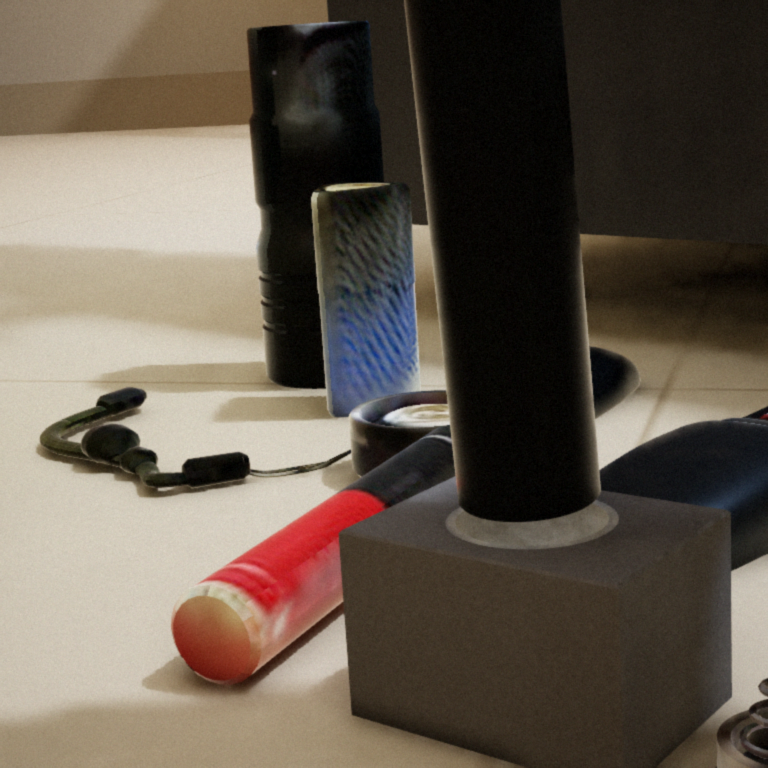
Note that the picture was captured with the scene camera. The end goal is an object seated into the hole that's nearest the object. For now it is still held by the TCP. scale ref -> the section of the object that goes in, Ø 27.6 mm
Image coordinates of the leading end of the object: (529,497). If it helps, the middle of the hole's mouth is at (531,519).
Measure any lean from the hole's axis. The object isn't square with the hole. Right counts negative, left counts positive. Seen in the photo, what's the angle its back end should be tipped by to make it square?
-3°

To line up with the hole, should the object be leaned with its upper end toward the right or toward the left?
Its upper end should be leaned toward the right.

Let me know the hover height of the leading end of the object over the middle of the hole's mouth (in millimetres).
4.4 mm

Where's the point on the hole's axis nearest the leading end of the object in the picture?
(530,497)

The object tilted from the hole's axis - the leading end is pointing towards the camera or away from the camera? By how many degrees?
away, 2°

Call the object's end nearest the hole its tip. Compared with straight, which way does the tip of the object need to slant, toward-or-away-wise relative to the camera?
Toward the camera

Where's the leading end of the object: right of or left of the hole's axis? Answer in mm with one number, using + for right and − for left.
-0.2

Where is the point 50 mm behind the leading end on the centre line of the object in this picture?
(505,243)

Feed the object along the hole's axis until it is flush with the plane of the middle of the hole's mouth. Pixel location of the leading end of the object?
(530,518)

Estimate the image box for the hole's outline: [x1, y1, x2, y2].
[455, 495, 608, 545]
